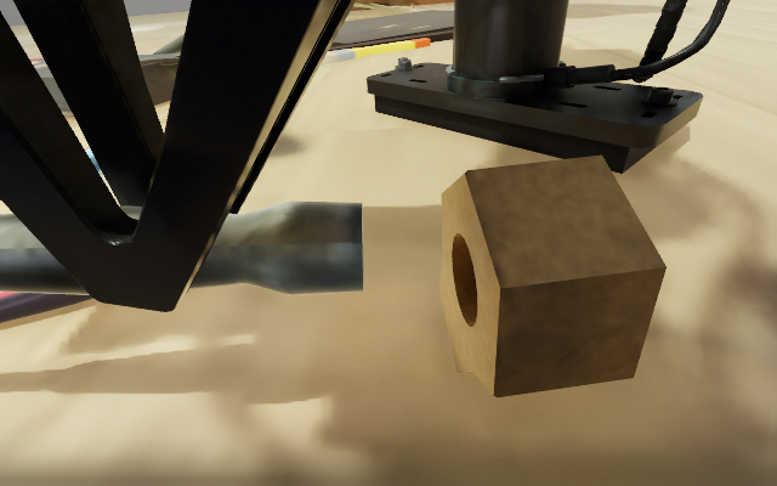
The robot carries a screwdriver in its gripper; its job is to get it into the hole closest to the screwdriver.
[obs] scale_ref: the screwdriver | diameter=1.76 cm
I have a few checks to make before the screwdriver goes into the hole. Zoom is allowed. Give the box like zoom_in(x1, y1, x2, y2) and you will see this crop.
zoom_in(250, 70, 620, 440)
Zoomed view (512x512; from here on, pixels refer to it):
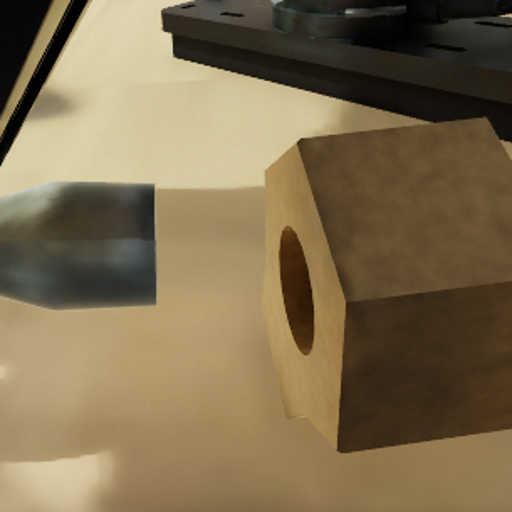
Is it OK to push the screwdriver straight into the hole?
No. Tilt the screwdriver's tail end 6° down in the image, pivoting on its leading end. Move the screwdriver 9 mm down in the image and 5 mm farther from the camera. Then guide it straight in.
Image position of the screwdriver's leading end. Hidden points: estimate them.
(156, 244)
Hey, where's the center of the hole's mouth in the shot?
(295, 289)
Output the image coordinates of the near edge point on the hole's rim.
(312, 291)
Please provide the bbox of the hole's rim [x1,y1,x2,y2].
[279, 226, 314, 355]
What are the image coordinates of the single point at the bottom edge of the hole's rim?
(303, 355)
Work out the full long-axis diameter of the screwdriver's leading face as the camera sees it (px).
122 px
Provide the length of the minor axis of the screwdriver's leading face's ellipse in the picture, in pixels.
3 px
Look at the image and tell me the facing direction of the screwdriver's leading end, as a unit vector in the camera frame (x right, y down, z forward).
[1.00, -0.02, 0.05]
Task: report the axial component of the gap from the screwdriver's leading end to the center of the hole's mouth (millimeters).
20 mm
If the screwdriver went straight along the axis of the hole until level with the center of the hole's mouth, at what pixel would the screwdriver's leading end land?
(295, 227)
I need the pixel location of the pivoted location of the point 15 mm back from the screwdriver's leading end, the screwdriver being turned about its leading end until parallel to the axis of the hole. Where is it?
(47, 257)
